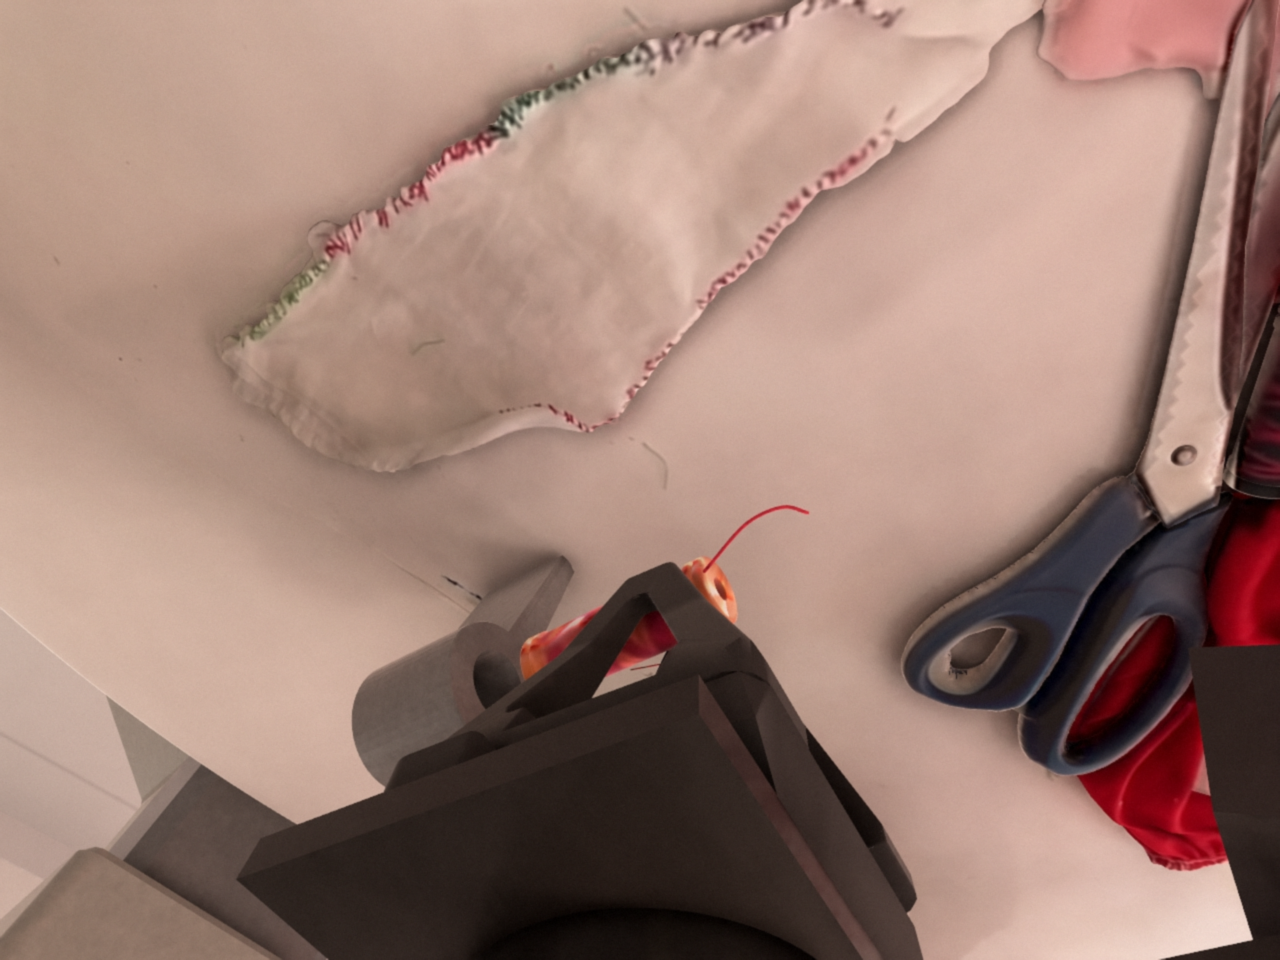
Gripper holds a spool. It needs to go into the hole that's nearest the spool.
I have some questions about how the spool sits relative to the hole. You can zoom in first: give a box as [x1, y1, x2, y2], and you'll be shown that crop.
[390, 500, 730, 840]
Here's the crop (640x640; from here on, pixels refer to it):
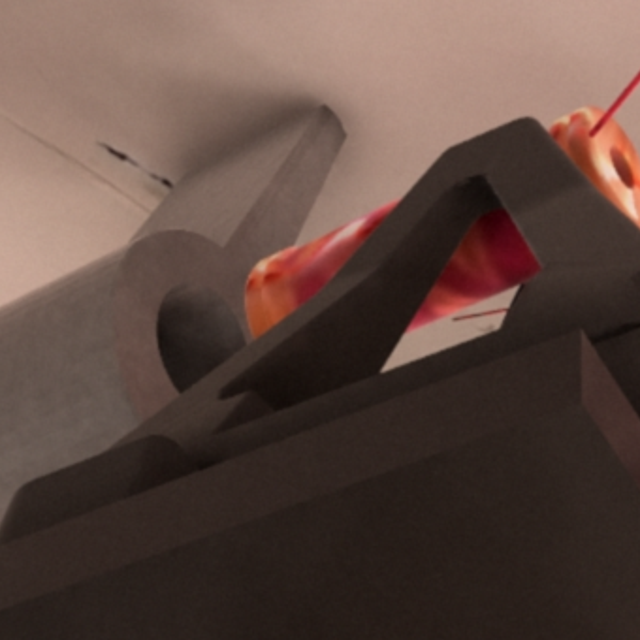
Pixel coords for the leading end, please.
[282, 320]
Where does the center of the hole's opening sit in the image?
[205, 348]
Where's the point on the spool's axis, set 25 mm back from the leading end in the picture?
[416, 259]
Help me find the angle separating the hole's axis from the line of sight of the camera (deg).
52
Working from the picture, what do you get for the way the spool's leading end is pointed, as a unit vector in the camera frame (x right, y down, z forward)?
[-0.82, 0.44, 0.36]
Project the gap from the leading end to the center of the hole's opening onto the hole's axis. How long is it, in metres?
0.012 m
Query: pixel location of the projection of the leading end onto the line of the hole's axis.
[266, 321]
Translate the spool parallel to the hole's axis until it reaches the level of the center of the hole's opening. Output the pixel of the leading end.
[221, 347]
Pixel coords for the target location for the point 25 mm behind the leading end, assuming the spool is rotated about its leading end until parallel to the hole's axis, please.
[416, 261]
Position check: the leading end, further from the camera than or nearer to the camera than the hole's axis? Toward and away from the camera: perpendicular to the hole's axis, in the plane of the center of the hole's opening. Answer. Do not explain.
further
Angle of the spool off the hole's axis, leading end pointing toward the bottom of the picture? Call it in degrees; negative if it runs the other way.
1
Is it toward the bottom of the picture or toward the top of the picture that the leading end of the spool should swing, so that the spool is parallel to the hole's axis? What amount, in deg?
1° up
